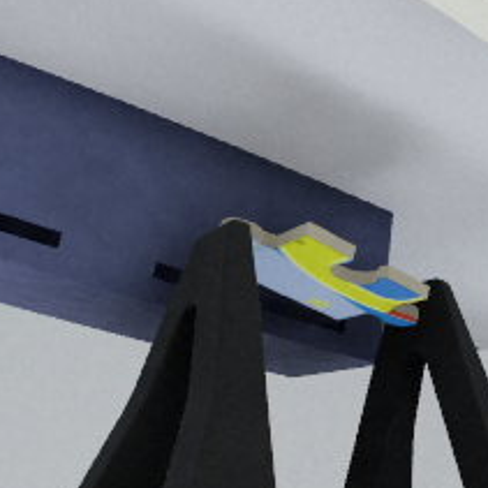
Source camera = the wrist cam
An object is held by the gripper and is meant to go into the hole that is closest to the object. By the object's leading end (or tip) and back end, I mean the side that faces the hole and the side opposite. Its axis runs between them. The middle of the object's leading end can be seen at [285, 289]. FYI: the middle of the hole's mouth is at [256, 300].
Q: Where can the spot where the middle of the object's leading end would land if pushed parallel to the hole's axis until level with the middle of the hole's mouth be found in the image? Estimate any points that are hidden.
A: [270, 295]
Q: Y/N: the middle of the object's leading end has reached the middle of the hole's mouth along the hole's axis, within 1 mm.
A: No
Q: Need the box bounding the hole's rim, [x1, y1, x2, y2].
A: [152, 261, 346, 333]
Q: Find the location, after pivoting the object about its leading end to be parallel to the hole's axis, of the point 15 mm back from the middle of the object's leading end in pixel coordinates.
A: [327, 275]
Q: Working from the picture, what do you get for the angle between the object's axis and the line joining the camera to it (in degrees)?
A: 35
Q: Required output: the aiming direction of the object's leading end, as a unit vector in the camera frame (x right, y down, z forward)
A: [-0.64, 0.16, 0.75]
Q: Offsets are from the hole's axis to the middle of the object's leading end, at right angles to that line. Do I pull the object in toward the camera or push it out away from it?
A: Pull it in toward the camera, 3.8 mm.
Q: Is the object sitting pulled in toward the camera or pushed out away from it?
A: Pushed out away from the camera, 3.8 mm.
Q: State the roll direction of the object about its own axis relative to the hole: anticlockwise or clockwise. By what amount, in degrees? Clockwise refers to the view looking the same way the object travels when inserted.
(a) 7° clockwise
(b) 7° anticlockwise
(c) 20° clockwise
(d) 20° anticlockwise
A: a
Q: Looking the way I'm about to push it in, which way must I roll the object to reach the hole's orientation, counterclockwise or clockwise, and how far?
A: Counterclockwise, 7°.
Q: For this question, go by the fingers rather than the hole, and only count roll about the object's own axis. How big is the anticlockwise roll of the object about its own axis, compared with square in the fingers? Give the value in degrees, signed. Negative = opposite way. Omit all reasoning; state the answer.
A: -11
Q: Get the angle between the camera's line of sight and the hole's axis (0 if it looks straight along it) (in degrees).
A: 32
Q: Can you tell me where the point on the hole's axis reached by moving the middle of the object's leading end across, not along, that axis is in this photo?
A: [271, 295]
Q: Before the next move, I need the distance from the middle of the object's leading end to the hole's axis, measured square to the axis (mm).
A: 3.8
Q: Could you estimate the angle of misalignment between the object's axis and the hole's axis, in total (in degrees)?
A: 1
